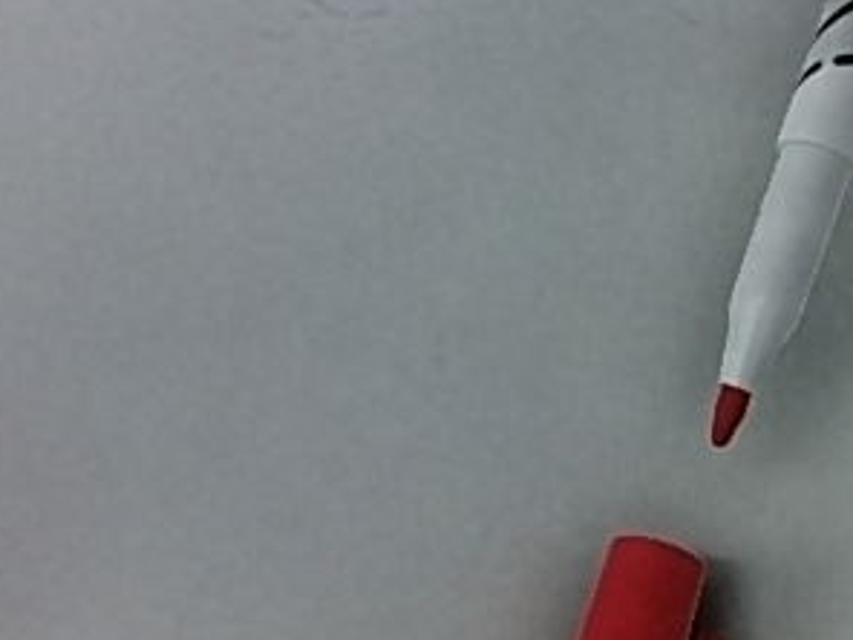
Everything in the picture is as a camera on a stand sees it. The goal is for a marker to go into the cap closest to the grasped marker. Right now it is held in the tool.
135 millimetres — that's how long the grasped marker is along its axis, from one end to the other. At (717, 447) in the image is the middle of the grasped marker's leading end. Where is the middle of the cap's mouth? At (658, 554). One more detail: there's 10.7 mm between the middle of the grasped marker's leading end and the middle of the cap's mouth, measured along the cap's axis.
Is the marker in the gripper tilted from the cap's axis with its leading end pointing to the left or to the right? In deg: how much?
Left, 3°

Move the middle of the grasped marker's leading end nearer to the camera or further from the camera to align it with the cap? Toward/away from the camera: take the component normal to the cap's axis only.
Further

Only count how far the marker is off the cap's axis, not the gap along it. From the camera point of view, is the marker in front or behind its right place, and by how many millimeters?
In front, 8.0 mm

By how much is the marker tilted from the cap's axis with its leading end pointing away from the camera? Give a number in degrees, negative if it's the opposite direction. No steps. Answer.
14

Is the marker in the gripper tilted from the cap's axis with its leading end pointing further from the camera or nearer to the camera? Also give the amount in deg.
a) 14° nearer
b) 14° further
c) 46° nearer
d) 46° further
b

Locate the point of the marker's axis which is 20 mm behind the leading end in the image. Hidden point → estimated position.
(775, 278)

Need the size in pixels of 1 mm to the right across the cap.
9.1

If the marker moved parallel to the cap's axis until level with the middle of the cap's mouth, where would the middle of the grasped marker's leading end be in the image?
(690, 540)
